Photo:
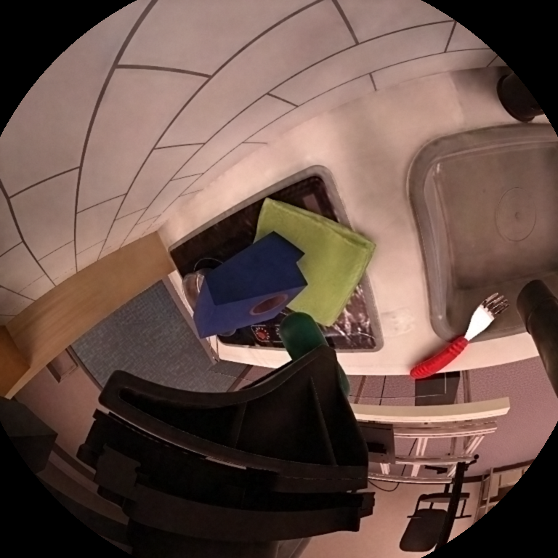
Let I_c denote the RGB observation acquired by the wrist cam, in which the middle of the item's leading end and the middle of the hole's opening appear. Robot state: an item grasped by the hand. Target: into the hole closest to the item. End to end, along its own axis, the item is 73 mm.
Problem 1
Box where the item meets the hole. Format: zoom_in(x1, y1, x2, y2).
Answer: zoom_in(210, 230, 360, 380)
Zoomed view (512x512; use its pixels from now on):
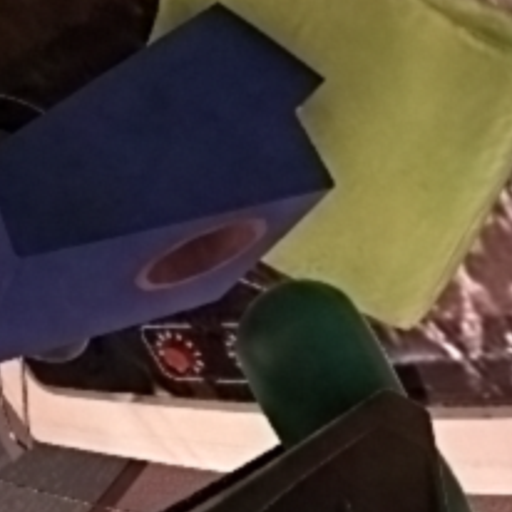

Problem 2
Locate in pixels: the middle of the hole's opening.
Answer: (202, 255)

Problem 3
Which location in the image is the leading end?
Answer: (270, 288)

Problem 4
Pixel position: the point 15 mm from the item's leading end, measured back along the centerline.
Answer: (306, 353)

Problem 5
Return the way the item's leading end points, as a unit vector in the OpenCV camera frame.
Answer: [-0.46, -0.83, 0.32]

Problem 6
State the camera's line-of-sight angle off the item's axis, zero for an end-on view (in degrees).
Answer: 81

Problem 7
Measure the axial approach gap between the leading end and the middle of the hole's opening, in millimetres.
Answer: 16.5

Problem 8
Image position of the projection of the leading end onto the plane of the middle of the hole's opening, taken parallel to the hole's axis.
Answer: (235, 217)

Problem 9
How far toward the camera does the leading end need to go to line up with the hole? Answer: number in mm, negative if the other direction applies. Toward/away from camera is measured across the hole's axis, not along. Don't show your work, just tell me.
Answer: -14.4

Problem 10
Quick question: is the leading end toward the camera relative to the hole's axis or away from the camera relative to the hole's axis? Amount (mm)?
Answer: 14.4 mm toward

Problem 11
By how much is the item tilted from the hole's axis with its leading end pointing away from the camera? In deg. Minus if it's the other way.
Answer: -3
